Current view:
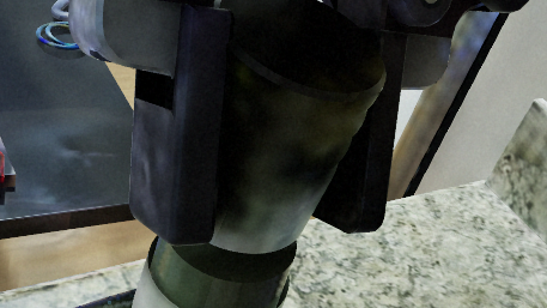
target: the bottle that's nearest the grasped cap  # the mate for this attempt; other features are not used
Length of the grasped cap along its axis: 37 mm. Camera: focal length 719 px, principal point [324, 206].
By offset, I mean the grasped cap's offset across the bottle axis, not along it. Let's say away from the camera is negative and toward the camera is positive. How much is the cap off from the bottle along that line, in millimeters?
-1.3 mm
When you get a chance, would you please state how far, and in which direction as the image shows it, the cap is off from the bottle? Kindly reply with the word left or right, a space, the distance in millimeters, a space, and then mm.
left 2.0 mm
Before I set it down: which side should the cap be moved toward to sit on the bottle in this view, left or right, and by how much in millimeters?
Right, 2.0 millimeters
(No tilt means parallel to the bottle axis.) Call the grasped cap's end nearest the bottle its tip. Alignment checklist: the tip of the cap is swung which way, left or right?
left
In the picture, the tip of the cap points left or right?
left
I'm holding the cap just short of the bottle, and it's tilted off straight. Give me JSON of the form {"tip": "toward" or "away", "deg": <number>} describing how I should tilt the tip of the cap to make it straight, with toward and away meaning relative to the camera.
{"tip": "toward", "deg": 2}
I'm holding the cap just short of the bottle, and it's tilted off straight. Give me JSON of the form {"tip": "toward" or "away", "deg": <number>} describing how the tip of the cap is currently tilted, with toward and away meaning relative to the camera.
{"tip": "away", "deg": 2}
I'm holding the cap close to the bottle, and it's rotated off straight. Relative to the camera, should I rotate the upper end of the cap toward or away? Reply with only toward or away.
away
